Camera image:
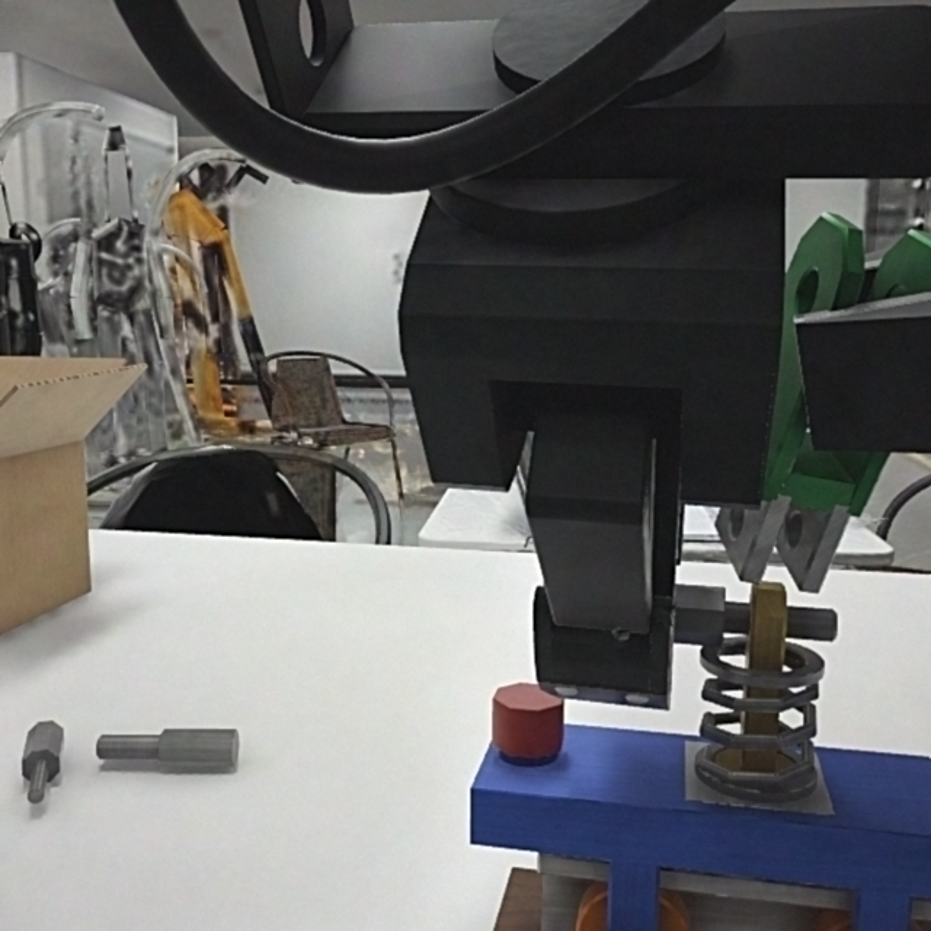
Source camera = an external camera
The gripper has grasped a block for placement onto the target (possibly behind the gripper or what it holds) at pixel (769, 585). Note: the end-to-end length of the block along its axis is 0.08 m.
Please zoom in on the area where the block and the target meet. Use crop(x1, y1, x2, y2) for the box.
crop(630, 400, 910, 680)
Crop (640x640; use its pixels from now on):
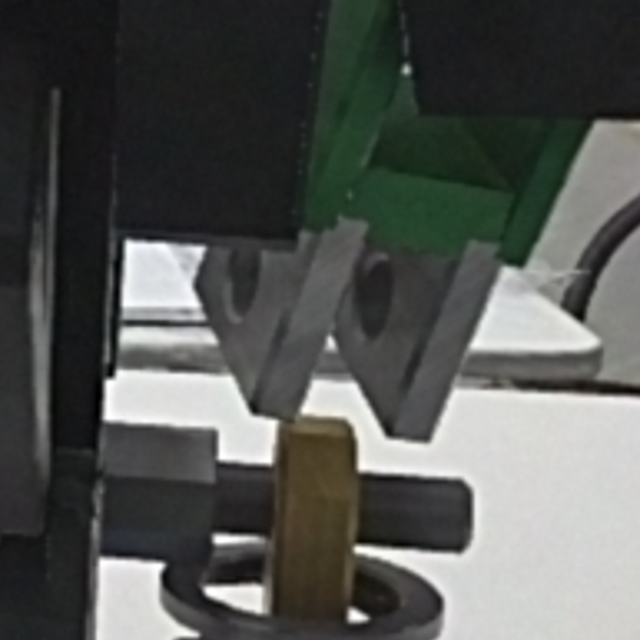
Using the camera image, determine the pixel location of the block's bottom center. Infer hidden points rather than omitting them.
(304, 366)
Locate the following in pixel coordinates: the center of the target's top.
(318, 424)
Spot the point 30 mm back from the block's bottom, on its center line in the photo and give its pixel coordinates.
(401, 109)
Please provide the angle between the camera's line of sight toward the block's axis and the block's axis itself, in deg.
64°
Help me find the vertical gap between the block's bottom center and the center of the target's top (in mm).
7.1 mm
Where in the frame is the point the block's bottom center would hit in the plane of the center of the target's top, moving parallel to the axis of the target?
(301, 431)
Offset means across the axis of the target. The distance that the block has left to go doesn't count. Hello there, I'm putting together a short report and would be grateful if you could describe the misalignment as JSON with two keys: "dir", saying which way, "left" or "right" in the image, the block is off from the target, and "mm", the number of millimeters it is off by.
{"dir": "left", "mm": 1.6}
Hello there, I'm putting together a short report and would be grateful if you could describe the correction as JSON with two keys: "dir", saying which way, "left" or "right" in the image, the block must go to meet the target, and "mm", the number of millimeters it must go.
{"dir": "right", "mm": 1.6}
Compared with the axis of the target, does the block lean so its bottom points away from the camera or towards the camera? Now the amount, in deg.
Away, 13°
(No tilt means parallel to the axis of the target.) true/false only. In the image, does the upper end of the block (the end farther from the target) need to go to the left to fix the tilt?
true
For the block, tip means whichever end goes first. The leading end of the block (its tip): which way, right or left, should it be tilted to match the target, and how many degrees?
Right, 15°
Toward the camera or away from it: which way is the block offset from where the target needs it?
Toward
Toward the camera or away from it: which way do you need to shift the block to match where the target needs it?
Away
